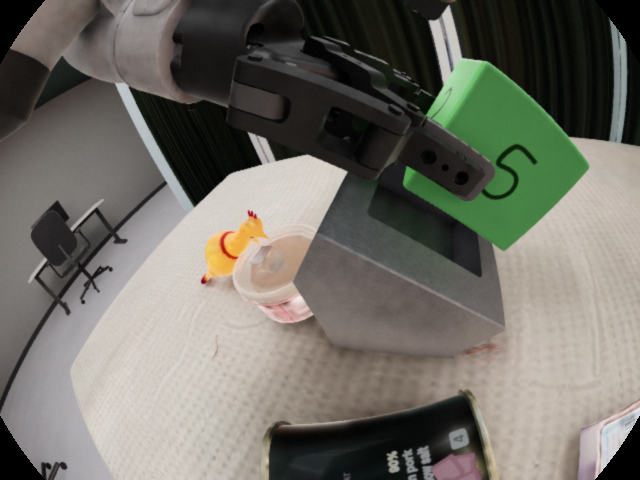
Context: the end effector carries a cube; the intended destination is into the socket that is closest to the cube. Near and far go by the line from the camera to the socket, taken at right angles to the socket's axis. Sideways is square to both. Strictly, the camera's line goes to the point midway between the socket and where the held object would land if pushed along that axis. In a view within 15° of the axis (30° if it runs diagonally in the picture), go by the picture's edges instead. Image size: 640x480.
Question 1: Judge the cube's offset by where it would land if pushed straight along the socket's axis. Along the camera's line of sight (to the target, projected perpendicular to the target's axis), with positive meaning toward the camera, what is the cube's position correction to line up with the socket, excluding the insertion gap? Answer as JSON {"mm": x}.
{"mm": 10.3}
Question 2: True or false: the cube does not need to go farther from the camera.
True
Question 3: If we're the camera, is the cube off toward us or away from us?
away from us
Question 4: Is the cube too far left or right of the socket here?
right
